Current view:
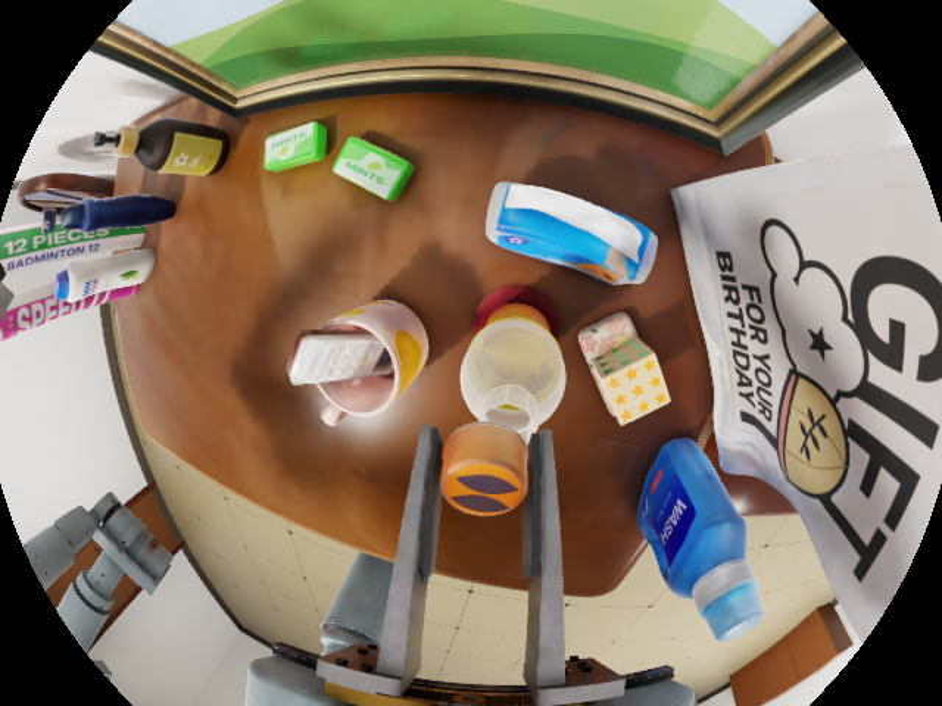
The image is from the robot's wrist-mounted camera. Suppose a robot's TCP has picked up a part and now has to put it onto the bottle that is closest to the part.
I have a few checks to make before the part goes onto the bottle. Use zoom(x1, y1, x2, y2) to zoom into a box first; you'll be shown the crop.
zoom(400, 340, 590, 530)
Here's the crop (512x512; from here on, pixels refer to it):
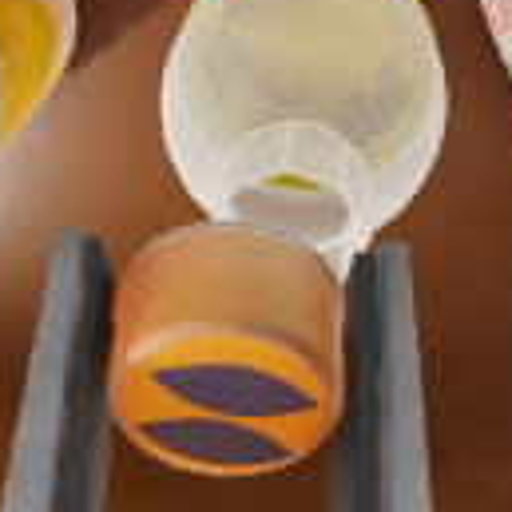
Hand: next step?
Swing the part's back end 5° left and 6° towards the camera, pivoting on its leading end. Move the part 0.7 cm right and 0.1 cm away from the camera. Then guide it straight on.
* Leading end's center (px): [230, 309]
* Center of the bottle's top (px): [288, 238]
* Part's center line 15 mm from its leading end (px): [225, 381]
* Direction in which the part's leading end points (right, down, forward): [0.07, -0.41, 0.91]
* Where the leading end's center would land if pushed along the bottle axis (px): [247, 224]
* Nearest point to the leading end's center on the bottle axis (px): [278, 325]
